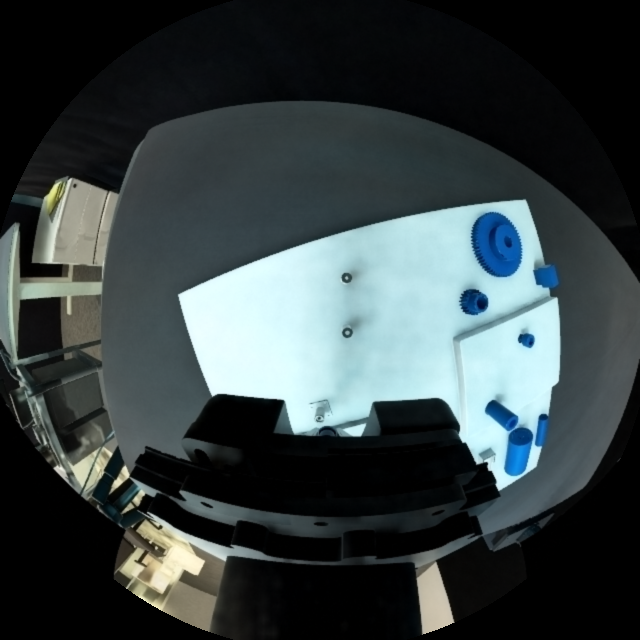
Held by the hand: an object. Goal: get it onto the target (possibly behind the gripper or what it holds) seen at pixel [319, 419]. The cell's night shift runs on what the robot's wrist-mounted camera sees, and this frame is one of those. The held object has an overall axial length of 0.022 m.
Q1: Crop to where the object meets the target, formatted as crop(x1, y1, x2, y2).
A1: crop(290, 360, 390, 460)
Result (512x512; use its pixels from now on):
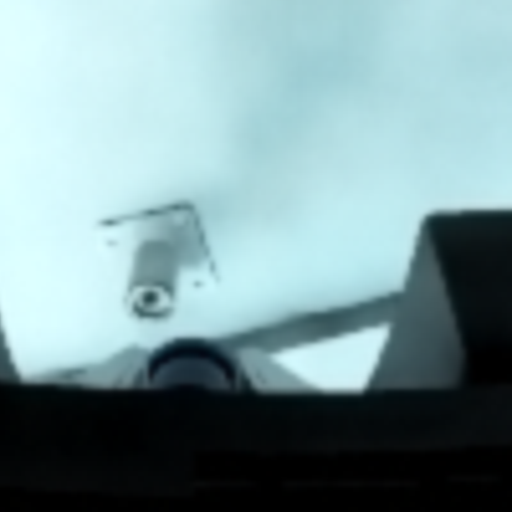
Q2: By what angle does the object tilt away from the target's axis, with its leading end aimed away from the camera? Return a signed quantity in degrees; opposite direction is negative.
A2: +7
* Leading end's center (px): (190, 378)
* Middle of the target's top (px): (150, 303)
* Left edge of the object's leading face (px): (140, 373)
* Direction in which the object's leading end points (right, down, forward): [0.06, 0.02, 1.00]
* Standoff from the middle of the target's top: 21 mm
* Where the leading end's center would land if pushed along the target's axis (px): (195, 307)
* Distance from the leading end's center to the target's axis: 7 mm
